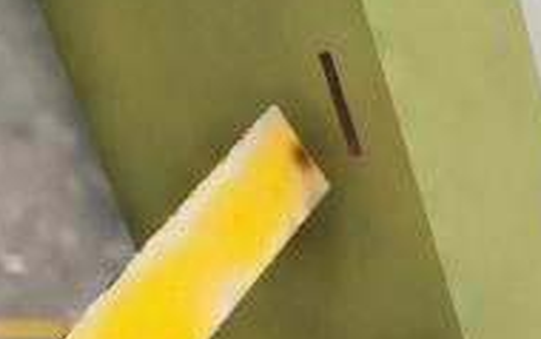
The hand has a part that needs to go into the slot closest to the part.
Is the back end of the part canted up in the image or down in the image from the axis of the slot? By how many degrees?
9° down

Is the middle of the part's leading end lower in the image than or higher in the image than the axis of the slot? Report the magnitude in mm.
1.2 mm lower

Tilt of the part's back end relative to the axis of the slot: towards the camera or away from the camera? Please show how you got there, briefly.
Leading end at (301, 146)
30 mm back along its center line: (177, 295)
If it were straight, that would be at (126, 272)
The difference has a component of 23.0 px towards the camera
At about 5.86 px/mm, that's 23.0 / 5.86 = 3.9 mm
Its back end leans asin(3.9 / 30) = 7° that way, so its leading end points away from the camera
So: towards

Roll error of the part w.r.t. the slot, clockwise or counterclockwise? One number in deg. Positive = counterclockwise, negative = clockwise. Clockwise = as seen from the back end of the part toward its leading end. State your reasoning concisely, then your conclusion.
Across its leading end, its midline runs from (273, 104) to (328, 187)
Matched to the slot, that would run from (282, 101) to (319, 190)
So it's rolled about 14° counterclockwise
So: 14

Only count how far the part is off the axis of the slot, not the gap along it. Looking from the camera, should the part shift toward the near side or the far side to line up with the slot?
Near side

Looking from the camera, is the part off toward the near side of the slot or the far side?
Far side

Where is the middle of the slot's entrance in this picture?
(340, 104)

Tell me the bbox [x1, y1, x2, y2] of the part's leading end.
[270, 103, 331, 189]

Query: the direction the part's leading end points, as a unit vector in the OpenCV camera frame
[0.43, -0.63, 0.64]

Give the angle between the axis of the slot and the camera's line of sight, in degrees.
44

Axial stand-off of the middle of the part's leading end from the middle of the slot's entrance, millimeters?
2.9 mm

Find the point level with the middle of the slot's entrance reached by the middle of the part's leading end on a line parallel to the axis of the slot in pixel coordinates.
(316, 136)

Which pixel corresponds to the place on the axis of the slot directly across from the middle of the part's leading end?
(325, 115)
